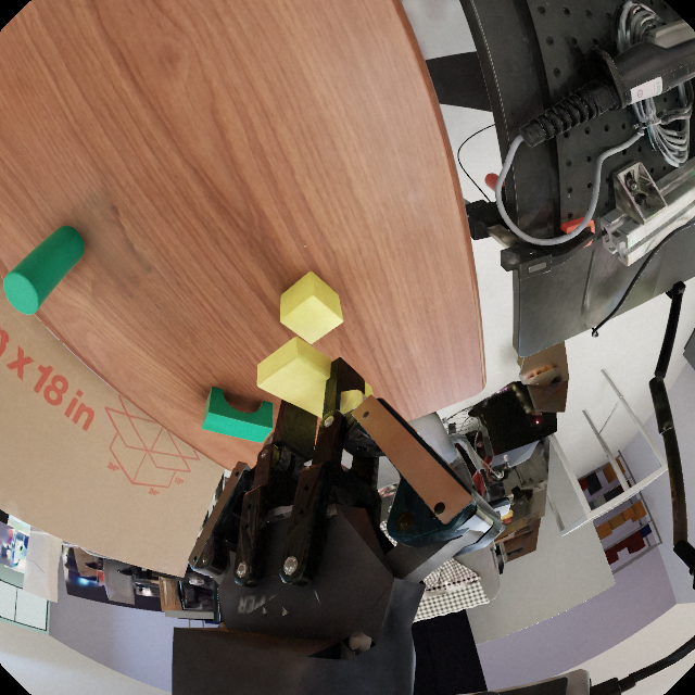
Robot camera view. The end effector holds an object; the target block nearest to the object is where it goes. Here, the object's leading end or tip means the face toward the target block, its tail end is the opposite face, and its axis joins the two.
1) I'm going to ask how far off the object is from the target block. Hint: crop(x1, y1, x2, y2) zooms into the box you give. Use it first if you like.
crop(220, 250, 390, 420)
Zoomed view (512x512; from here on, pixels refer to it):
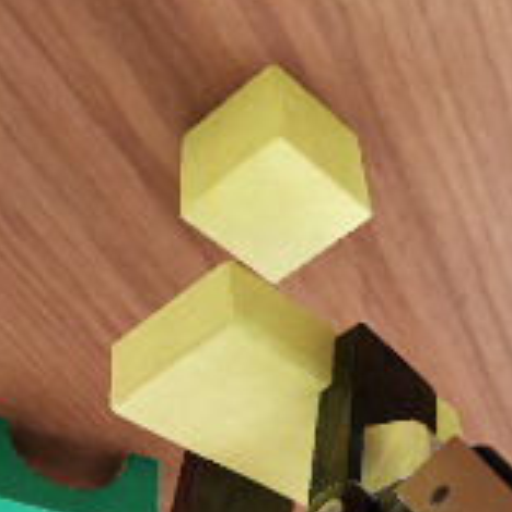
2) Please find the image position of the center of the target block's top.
(277, 216)
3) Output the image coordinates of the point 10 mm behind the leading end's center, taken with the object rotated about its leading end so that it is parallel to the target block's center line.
(298, 421)
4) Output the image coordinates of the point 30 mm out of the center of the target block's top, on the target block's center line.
(286, 318)
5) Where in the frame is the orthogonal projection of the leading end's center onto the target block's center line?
(291, 368)
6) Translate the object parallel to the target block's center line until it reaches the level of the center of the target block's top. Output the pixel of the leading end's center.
(278, 226)
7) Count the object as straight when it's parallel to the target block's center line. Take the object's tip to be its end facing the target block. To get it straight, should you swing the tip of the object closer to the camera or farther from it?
farther
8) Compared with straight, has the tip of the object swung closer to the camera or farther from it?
closer
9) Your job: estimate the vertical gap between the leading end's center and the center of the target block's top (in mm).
42.5
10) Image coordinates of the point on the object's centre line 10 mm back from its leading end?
(298, 424)
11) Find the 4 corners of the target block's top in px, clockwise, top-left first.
(176, 216), (281, 134), (375, 217), (273, 289)
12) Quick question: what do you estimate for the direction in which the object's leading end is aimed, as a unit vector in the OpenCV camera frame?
[-0.14, -0.74, 0.66]
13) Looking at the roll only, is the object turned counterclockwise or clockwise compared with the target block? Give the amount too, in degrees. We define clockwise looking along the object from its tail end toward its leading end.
1 degree counterclockwise
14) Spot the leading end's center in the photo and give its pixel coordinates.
(293, 378)
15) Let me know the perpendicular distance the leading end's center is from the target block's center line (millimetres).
2.5
